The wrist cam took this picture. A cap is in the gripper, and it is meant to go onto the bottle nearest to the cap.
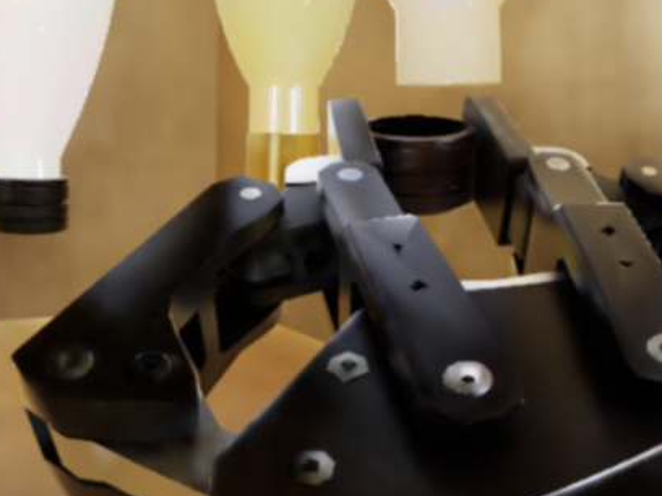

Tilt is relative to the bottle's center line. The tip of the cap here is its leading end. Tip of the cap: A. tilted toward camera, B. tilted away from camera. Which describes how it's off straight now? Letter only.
A

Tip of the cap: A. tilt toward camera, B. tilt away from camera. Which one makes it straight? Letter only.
B

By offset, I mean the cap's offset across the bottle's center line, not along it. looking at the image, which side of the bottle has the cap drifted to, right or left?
left

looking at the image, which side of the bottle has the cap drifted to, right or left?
left
